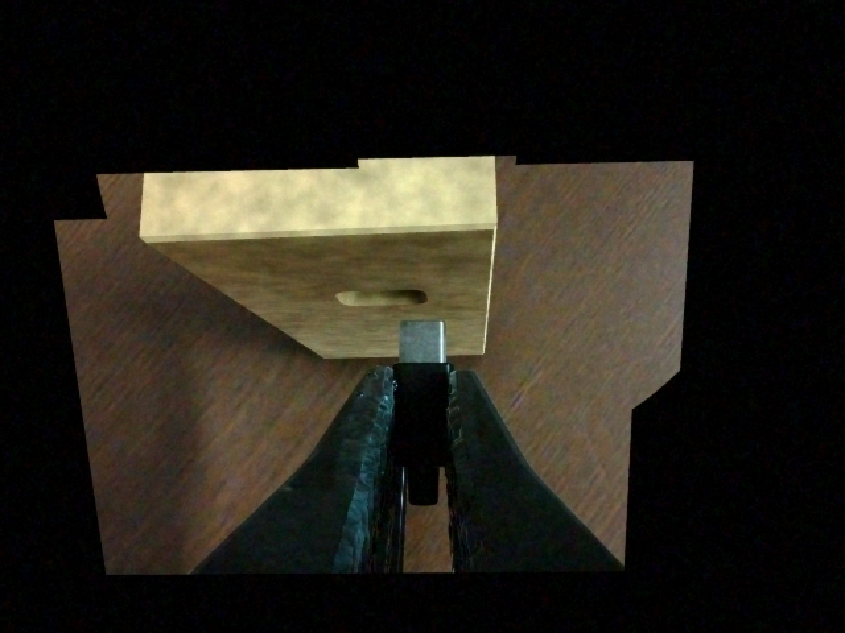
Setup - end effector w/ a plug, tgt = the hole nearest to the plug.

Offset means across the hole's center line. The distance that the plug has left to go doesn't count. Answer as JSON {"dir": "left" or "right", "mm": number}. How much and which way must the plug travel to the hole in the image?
{"dir": "left", "mm": 7.0}
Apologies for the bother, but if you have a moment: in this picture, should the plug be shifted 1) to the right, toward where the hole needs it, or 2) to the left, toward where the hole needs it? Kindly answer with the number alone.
2
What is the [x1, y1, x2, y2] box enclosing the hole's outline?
[335, 289, 427, 305]
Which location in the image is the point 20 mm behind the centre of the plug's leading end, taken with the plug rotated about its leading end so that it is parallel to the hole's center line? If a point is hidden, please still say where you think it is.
(424, 435)
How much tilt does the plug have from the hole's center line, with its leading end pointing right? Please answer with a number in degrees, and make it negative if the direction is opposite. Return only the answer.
0
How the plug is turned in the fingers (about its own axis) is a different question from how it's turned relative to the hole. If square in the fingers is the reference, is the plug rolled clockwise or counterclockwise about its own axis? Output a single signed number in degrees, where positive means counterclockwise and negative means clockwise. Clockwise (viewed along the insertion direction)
-4
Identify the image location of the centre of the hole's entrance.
(382, 298)
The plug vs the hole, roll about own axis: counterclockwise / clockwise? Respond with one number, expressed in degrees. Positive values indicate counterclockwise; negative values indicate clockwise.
-7
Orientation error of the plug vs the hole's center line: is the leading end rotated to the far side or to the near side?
near side
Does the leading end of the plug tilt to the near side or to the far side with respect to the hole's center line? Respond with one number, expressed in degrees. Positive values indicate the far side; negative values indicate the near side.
-4
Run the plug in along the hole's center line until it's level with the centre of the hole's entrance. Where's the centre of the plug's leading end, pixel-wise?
(422, 297)
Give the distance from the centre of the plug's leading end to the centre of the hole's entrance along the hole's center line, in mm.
4.3 mm
